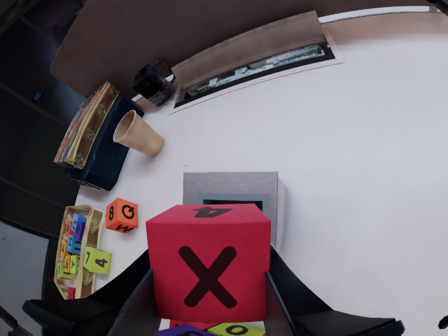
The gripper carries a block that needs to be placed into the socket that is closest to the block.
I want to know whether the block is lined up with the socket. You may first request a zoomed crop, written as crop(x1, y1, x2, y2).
crop(120, 140, 310, 330)
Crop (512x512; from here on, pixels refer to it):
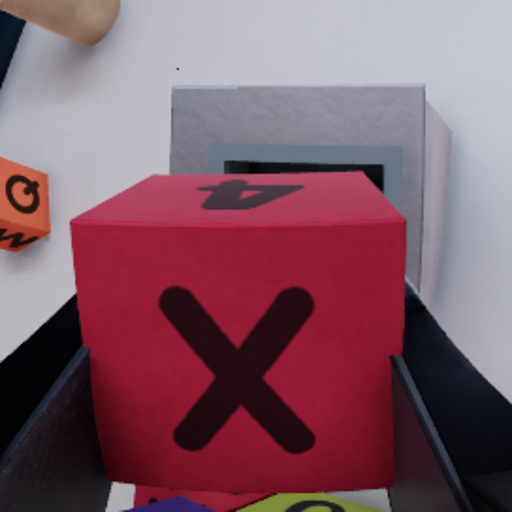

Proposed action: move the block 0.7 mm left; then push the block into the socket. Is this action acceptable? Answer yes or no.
No. That move goes the wrong way. Tilt the block's rear end 13° left and 5° up in the image, pivoting on its leading end. Shift the block 0.7 mm right. Then push it straight in.
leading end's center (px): [259, 275]
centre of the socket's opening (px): [299, 243]
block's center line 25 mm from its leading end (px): [251, 315]
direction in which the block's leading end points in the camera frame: [0.02, 0.04, 1.00]
